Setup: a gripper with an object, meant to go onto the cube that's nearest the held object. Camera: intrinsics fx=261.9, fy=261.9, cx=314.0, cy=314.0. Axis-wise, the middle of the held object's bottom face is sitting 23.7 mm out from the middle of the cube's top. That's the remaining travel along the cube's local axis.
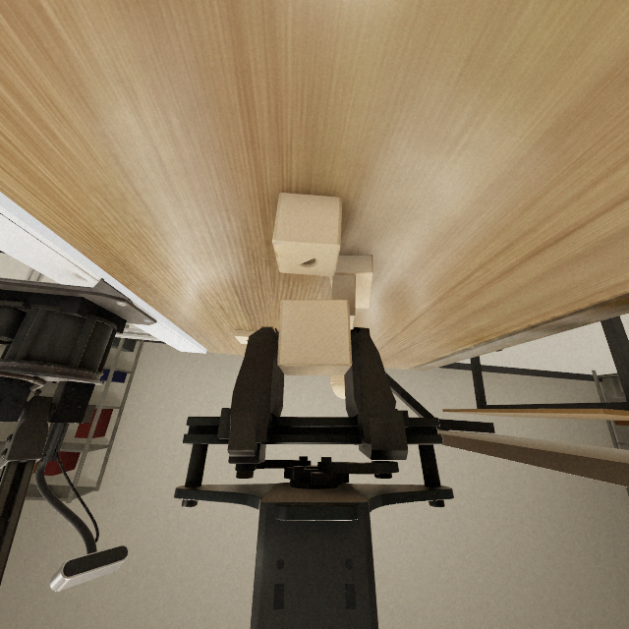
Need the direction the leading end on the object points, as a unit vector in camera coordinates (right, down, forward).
[0.00, -0.94, 0.35]

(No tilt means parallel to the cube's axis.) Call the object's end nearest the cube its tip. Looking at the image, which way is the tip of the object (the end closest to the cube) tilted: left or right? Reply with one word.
left

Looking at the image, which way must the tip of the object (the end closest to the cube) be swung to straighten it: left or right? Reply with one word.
right

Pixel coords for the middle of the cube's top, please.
(306, 261)

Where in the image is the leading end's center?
(315, 311)

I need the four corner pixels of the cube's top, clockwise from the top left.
(271, 241), (341, 246), (334, 277), (278, 273)

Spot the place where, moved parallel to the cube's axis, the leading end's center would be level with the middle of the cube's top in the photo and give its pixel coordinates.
(318, 269)

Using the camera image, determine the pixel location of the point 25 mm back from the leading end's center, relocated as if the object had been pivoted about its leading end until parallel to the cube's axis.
(311, 361)

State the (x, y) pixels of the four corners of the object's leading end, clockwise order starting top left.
(280, 298), (349, 298), (342, 321), (287, 321)

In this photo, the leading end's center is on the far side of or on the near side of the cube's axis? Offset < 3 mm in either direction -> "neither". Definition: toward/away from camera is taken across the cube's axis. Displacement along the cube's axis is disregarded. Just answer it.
Far side

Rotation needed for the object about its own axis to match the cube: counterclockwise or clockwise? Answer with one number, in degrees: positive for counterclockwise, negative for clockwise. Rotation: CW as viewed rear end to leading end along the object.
-1
